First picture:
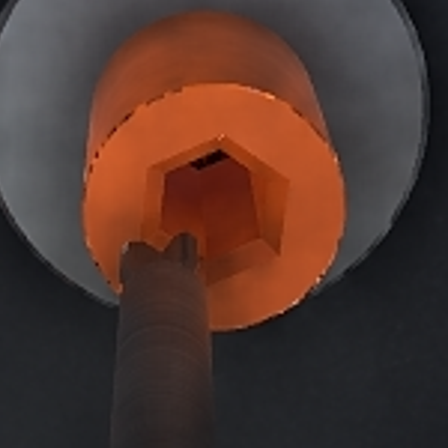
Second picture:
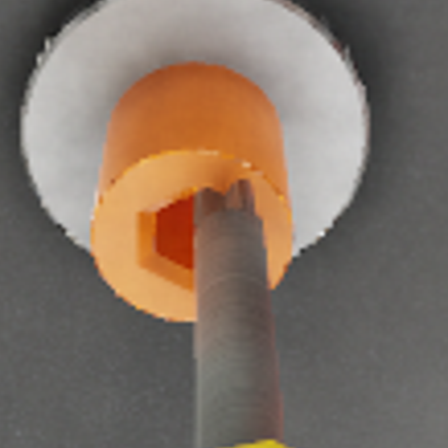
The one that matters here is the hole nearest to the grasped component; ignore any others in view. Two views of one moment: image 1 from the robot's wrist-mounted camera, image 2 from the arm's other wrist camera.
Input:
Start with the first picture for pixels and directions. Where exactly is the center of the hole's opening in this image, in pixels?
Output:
(214, 212)
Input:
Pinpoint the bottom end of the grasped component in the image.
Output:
(164, 264)
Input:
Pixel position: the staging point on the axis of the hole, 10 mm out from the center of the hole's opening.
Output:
(218, 247)
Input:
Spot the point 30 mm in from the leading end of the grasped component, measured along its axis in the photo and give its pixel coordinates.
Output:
(163, 391)
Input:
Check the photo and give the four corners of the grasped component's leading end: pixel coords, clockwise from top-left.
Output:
(123, 238), (192, 225), (205, 290), (136, 301)
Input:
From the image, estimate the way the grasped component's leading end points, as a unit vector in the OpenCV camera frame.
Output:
[0.00, -0.38, 0.92]
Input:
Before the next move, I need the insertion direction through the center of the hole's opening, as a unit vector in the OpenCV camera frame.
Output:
[-0.02, -0.38, 0.92]
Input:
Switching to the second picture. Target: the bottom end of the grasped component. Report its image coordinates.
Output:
(227, 202)
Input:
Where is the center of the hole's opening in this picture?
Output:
(192, 240)
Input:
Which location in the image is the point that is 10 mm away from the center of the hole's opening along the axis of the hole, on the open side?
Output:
(191, 278)
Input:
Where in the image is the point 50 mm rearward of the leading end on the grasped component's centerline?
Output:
(241, 438)
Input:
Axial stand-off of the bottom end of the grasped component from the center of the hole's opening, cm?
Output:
0.03 cm
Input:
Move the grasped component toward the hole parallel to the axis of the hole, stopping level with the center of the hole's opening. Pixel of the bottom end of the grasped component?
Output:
(227, 201)
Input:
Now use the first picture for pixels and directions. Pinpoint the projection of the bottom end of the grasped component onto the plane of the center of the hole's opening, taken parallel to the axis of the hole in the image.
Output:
(164, 263)
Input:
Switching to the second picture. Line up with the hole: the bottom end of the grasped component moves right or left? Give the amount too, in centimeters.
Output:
Left, 0.48 cm
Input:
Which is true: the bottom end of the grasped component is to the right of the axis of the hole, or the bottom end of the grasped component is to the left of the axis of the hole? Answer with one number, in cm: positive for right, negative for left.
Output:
+0.48
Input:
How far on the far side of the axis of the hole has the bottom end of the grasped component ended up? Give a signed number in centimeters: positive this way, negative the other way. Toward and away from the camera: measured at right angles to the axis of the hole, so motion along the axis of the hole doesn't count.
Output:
-0.62
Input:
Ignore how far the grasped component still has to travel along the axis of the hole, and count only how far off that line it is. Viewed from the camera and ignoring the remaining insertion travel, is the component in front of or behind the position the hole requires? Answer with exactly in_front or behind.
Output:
in_front
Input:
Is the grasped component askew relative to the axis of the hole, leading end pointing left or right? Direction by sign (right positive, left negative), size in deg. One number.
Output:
-1
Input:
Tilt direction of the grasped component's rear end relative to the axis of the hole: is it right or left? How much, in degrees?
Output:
Right, 1 degree
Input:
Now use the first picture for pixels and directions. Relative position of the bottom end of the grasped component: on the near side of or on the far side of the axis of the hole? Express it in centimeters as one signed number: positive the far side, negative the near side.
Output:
+0.54
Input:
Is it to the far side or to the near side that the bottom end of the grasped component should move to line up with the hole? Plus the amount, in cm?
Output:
Near side, 0.54 cm
